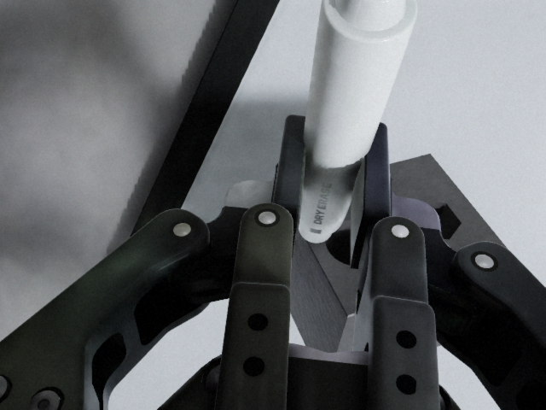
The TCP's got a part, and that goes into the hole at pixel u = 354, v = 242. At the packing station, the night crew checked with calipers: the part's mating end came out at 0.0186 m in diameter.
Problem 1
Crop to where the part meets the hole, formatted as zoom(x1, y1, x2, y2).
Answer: zoom(230, 80, 480, 330)
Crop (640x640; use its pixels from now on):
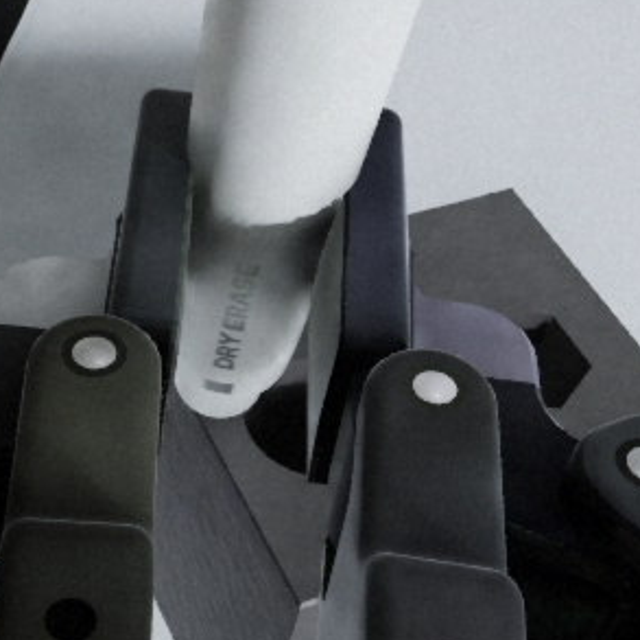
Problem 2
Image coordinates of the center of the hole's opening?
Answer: (316, 415)
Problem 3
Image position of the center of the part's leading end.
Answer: (218, 377)
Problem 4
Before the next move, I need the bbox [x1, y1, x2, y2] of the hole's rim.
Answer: [243, 358, 390, 477]
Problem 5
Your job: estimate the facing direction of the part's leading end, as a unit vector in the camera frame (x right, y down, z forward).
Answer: [-0.02, 0.41, 0.91]
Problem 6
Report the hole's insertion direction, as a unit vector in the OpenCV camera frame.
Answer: [-0.06, 0.66, 0.75]
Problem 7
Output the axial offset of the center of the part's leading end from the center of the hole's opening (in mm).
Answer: 2.2
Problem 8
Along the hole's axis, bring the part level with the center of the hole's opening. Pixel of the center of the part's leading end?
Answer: (216, 387)
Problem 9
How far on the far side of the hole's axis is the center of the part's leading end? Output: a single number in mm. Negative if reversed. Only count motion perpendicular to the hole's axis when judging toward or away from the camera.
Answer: 1.0
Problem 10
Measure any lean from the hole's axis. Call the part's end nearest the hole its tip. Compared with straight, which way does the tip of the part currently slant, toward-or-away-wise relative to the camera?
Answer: Away from the camera
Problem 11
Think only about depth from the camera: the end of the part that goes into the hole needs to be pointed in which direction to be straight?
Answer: Toward the camera
